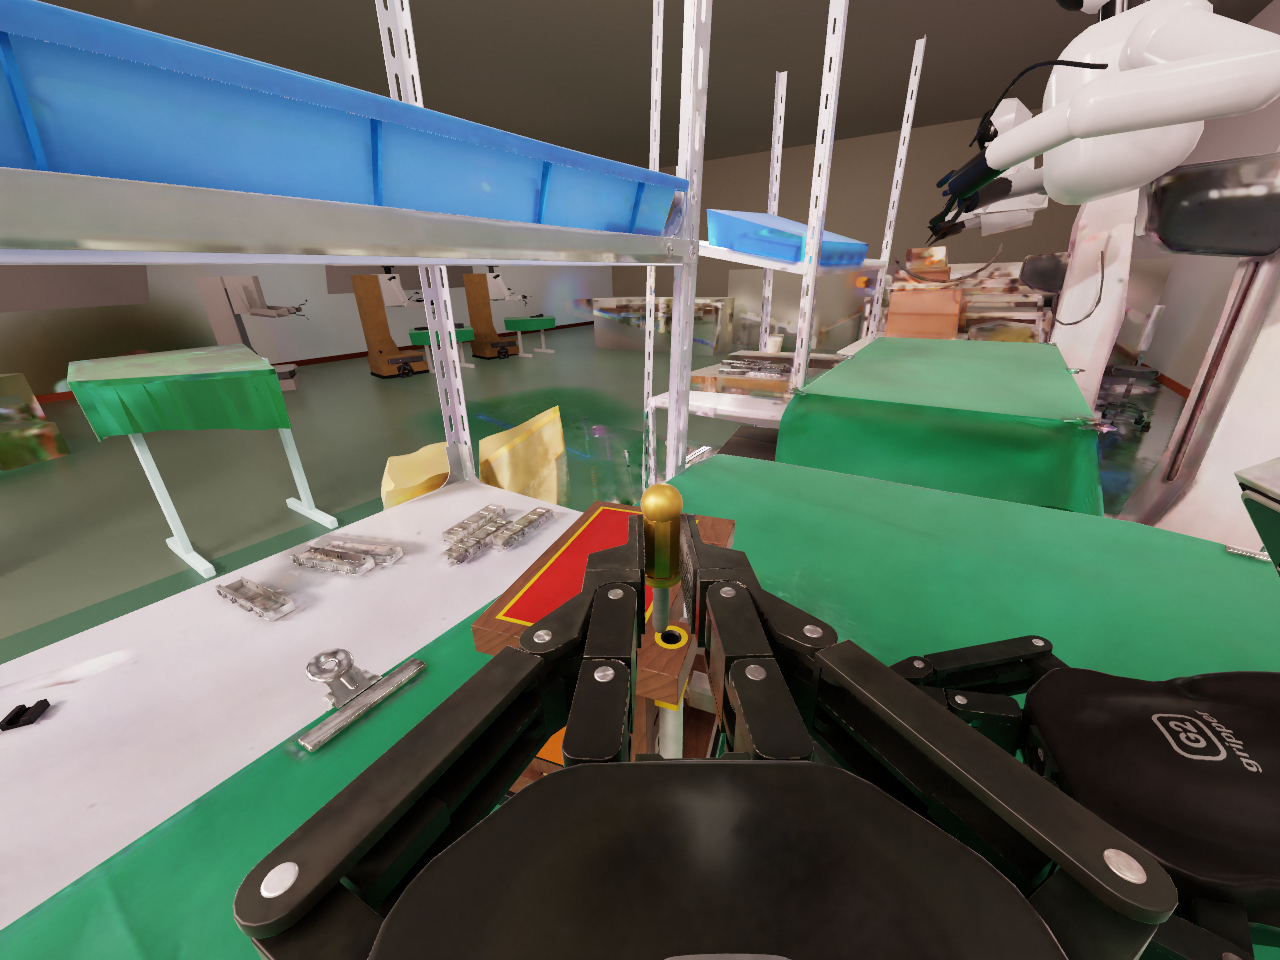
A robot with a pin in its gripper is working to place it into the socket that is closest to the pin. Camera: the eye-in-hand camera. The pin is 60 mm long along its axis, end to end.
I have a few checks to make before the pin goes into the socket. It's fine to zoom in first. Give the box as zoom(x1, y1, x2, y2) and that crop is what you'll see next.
zoom(600, 560, 740, 700)
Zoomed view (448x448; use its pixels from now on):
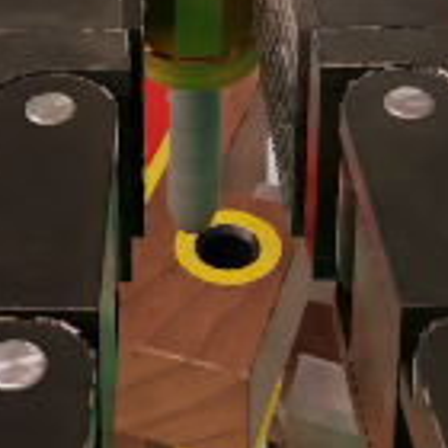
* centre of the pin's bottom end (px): (193, 223)
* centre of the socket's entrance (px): (227, 246)
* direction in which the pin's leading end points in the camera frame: [0.01, 0.91, 0.42]
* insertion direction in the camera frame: [0.02, 0.92, 0.39]
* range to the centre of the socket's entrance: 19.8 cm
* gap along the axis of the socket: 8.1 mm
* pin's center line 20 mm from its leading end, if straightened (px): (193, 81)
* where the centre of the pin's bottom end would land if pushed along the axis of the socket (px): (193, 278)

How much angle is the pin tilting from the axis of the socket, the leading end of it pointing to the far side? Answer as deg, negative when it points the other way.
1

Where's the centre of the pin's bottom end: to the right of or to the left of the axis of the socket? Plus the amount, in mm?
4.1 mm left

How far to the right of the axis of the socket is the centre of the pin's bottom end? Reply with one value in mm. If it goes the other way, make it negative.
-4.1

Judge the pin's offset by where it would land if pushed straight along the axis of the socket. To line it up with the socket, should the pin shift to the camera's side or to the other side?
the other side

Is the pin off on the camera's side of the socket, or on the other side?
the camera's side
